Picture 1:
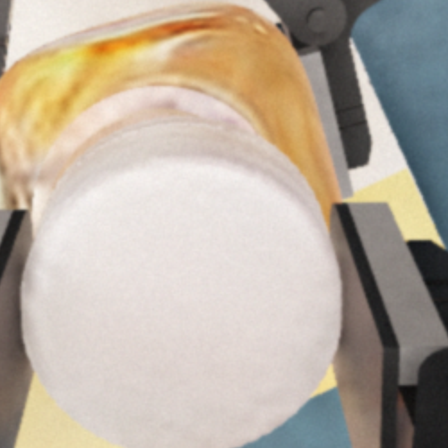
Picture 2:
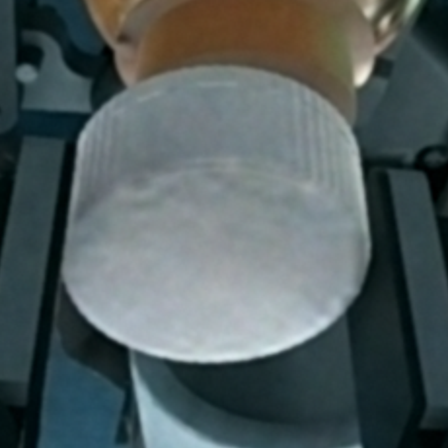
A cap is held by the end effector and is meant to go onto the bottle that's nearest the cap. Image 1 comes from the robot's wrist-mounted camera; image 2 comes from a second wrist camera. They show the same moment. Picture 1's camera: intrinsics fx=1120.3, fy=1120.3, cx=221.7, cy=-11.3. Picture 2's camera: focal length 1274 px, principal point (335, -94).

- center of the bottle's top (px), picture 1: (157, 227)
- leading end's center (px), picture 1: (182, 254)
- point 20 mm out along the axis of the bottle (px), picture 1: (150, 257)
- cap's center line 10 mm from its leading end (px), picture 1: (182, 289)
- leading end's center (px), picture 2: (217, 171)
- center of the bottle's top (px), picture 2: (243, 116)
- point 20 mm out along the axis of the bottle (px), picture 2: (242, 245)
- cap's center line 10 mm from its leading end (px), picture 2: (217, 228)
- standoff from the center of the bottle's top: 10.1 mm
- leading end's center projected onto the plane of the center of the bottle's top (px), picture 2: (218, 108)
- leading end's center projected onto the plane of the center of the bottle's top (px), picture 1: (184, 239)
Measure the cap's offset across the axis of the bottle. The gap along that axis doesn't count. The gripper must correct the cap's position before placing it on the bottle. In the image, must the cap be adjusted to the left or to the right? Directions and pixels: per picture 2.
To the right
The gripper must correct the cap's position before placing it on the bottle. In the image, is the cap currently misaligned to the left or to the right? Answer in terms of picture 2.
To the left
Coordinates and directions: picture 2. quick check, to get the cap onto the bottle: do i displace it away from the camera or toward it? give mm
away from the camera, 2.2 mm
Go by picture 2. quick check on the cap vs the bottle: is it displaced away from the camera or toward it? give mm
toward the camera, 2.2 mm
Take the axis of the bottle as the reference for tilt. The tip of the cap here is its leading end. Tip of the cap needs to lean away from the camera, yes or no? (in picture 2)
No
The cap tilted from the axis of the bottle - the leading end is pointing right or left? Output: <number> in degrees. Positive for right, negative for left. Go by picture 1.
-1
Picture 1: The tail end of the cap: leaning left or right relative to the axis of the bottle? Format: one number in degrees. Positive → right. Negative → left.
+1
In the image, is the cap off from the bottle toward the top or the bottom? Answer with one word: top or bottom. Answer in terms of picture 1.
bottom
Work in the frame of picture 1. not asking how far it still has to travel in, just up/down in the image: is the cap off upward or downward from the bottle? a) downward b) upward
a
